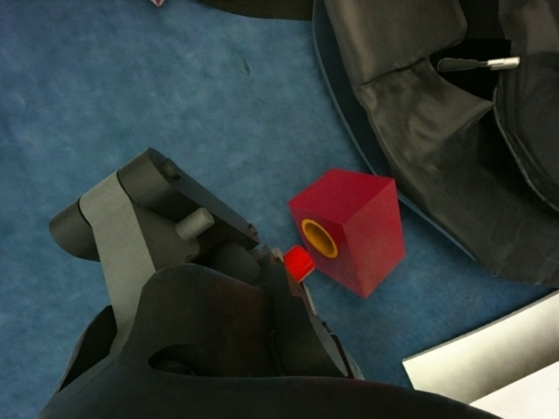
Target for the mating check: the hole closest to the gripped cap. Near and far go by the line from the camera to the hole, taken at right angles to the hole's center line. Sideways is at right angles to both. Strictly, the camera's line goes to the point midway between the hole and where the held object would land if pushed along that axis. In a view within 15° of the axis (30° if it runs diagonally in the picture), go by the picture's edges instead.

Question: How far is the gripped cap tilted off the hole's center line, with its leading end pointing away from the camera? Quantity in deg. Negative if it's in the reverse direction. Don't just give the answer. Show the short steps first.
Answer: If it were straight, the gripped cap would be seen about 71° from end-on
It's seen about 72° from end-on
Its tail end leans 72 - 71 = 1° away from the camera, so its leading end points toward the camera
Answer: -1
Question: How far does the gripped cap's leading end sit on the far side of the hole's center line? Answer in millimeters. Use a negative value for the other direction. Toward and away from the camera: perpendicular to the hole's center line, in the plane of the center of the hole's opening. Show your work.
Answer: Leading end at (305, 256), hole at (318, 238)
Gap along the axis ≈ 9.7 mm
Pushed straight in, it lands at (316, 246)
Its miss has a component of 7.0 px away from the camera
Scale that way ≈ 0.67 px/mm
Offset = 7.0 / 0.67 = 10.4 mm
Answer: 10.4
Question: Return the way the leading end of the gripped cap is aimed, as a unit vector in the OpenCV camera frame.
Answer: [0.75, -0.57, 0.34]
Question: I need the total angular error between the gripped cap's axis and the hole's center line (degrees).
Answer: 1
